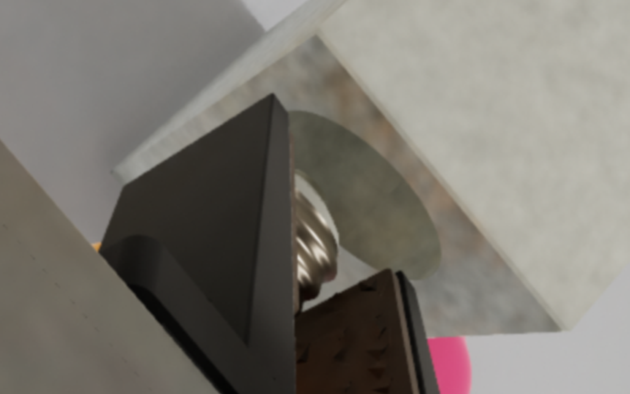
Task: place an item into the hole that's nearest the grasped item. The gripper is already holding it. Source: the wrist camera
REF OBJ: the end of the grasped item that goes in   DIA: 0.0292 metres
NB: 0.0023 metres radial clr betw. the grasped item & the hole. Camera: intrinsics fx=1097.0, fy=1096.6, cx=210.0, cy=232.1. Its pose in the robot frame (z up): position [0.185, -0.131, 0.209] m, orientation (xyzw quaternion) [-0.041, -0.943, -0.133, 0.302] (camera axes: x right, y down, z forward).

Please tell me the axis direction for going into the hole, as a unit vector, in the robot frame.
[-0.84, -0.54, 0.00]
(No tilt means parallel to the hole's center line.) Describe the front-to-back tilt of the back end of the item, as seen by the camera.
Leaning away from the camera
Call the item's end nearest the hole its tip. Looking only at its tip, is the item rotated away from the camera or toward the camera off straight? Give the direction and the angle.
Toward the camera, 5.0°
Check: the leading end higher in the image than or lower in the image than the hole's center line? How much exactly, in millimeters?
higher, 6 mm
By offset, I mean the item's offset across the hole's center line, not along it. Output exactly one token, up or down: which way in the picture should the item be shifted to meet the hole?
down
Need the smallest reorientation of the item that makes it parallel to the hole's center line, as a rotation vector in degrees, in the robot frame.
[2, -3, -3]
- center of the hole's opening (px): (351, 197)
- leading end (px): (312, 184)
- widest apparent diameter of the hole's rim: 223 px
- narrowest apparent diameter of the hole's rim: 95 px
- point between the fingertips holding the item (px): (271, 242)
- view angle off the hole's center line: 65.0°
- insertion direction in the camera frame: [0.68, -0.66, 0.32]
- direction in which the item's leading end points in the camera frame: [0.70, -0.68, 0.23]
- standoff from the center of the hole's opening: 3 mm
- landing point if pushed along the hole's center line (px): (325, 171)
